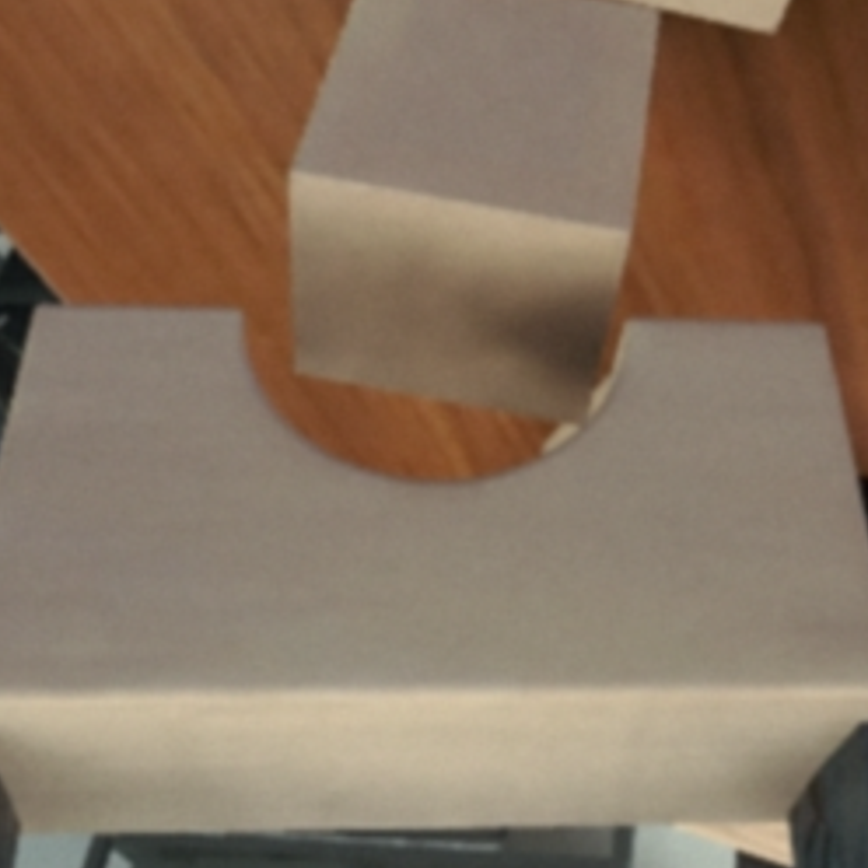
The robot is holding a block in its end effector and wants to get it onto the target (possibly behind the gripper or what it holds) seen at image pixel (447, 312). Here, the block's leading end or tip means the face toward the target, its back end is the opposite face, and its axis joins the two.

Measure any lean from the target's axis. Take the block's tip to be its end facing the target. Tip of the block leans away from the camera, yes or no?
No
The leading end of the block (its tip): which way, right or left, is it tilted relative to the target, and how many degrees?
Left, 11°
